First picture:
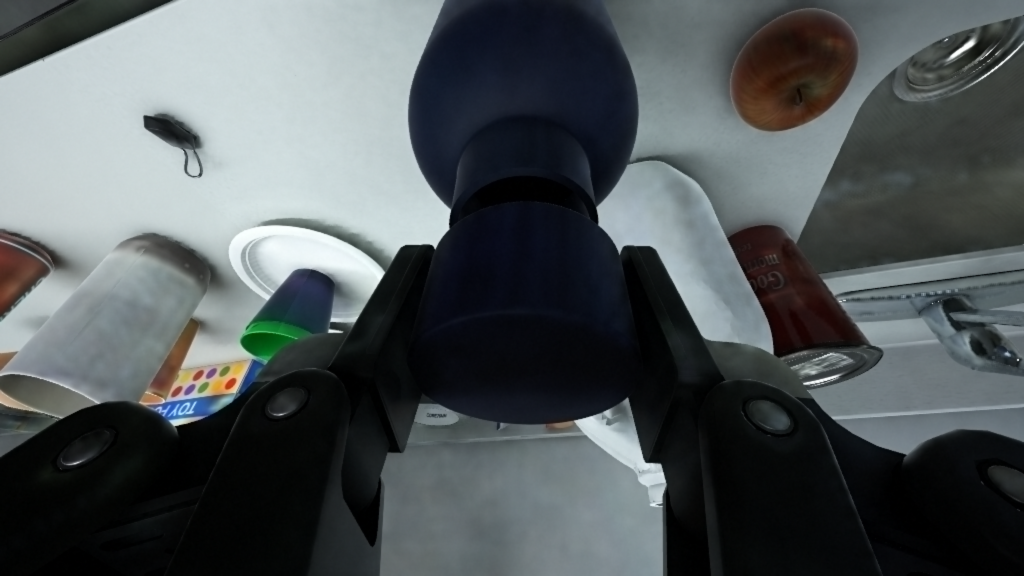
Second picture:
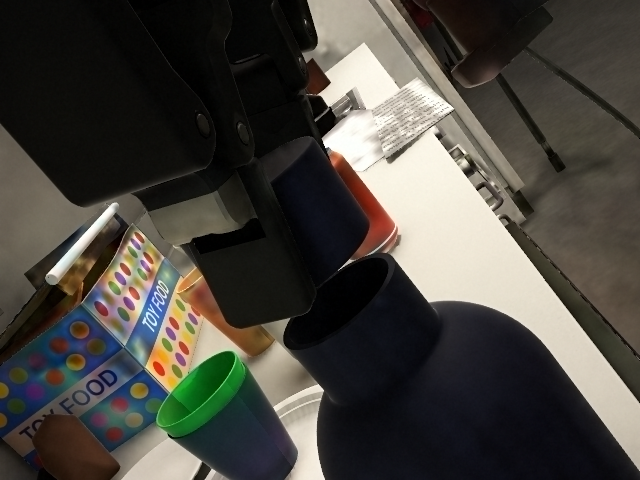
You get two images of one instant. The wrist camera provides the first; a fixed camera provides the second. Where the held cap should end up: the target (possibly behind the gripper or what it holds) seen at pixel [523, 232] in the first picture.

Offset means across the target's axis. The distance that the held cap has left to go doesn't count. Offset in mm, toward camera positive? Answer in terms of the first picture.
-2 mm
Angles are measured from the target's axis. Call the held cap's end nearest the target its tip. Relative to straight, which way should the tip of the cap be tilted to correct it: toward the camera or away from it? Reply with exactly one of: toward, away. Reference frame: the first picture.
toward
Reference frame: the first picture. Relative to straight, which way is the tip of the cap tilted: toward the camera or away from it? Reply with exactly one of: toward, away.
away
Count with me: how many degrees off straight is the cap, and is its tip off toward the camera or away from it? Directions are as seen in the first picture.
4 degrees, away from the camera.
